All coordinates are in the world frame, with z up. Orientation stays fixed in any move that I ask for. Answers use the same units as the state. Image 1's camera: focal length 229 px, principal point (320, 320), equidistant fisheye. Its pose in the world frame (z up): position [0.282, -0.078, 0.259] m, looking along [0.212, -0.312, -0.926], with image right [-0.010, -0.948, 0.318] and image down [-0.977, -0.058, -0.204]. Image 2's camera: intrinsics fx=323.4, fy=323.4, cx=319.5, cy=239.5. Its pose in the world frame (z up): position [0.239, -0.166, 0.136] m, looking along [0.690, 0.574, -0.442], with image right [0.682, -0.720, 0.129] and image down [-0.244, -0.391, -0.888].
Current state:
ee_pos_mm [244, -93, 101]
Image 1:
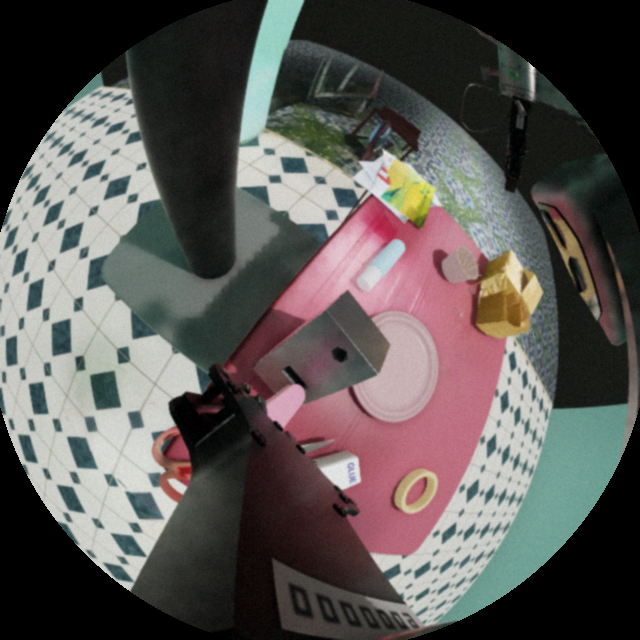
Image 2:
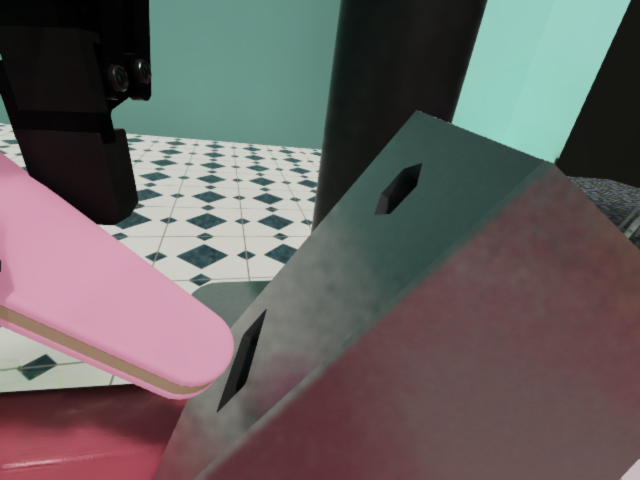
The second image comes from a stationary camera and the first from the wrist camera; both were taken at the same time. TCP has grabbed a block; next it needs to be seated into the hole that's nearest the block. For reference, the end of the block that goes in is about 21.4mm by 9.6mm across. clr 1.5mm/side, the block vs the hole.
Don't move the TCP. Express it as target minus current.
[0, 0, 0]
